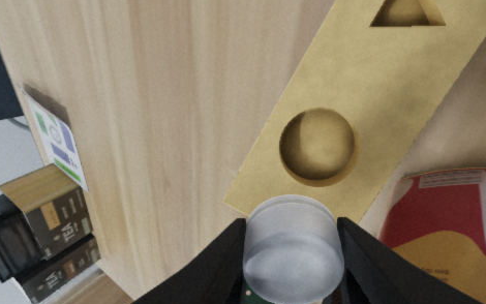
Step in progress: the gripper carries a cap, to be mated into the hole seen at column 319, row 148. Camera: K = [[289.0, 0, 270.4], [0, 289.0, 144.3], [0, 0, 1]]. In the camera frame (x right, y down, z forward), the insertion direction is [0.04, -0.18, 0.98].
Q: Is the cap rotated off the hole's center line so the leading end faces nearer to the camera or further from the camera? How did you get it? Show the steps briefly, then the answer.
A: Leading end at (291, 233)
10 mm back along its center line: (292, 256)
If it were straight, that would be at (292, 249)
The difference has a component of 6.9 px further from the camera
At about 3.15 px/mm, that's 6.9 / 3.15 = 2.2 mm
Its rear end leans asin(2.2 / 10) = 13° that way, so its leading end points nearer to the camera
=> Nearer
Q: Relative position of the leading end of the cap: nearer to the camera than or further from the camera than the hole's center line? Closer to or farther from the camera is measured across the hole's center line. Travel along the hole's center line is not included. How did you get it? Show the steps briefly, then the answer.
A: Leading end at (291, 233), hole at (319, 148)
Gap along the axis ≈ 31.7 mm
Pushed straight in, it lands at (288, 197)
Its miss has a component of 40.0 px further from the camera
Scale that way ≈ 2.26 px/mm
Offset = 40.0 / 2.26 = 17.7 mm
=> Further
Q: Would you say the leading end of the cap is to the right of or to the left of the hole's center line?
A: Left
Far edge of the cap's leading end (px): (302, 266)
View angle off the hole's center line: 13 degrees
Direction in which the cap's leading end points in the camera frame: [0.02, -0.40, 0.92]
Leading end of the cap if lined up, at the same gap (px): (332, 168)
